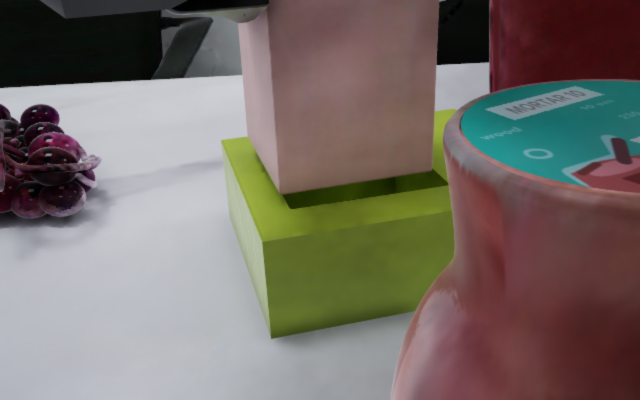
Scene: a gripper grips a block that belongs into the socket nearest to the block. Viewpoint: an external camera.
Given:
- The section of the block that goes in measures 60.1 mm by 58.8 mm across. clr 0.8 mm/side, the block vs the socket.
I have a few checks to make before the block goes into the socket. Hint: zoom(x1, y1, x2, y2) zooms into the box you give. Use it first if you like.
zoom(220, 0, 570, 350)
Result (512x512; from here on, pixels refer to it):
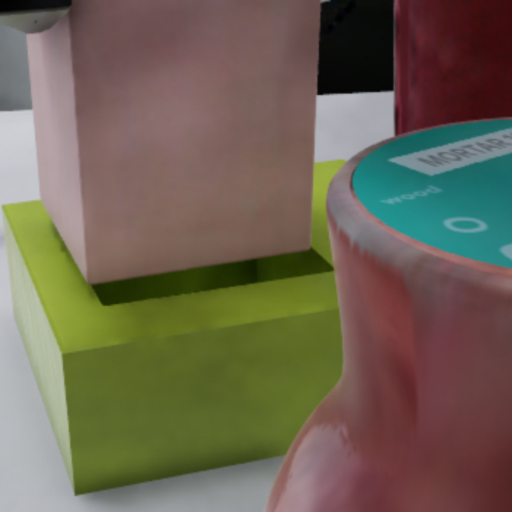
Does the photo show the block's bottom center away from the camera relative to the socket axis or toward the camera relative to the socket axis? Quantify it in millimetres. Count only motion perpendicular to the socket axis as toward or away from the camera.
3.8 mm away
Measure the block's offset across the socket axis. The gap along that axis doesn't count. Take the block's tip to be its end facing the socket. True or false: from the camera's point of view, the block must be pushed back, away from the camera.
False
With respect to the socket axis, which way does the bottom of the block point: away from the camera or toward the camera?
Away
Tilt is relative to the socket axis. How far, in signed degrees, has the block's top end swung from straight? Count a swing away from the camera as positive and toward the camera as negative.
-3°
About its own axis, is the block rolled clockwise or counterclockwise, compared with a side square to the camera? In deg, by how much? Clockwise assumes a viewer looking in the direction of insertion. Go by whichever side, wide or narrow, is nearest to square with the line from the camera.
17° counterclockwise
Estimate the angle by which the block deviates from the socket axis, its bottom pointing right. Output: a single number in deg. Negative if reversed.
-1
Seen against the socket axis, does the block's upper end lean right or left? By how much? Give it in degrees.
1° right
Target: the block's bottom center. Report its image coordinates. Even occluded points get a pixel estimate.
(167, 224)
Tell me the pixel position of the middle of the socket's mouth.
(187, 245)
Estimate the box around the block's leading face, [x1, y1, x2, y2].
[40, 173, 311, 287]
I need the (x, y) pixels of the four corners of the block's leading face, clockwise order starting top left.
(40, 200), (233, 173), (311, 251), (86, 287)
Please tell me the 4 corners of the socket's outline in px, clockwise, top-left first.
(57, 223), (256, 195), (336, 270), (101, 307)
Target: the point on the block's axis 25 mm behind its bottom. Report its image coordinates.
(165, 138)
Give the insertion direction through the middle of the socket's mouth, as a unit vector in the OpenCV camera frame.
[0.05, 0.90, 0.42]
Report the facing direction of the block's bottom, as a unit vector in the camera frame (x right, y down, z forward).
[0.03, 0.88, 0.47]
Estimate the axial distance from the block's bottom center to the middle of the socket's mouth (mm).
4.9
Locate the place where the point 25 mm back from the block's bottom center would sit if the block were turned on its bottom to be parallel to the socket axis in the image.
(163, 136)
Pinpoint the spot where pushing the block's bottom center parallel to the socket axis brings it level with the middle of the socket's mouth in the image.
(168, 240)
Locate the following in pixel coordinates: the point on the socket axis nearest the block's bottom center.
(186, 228)
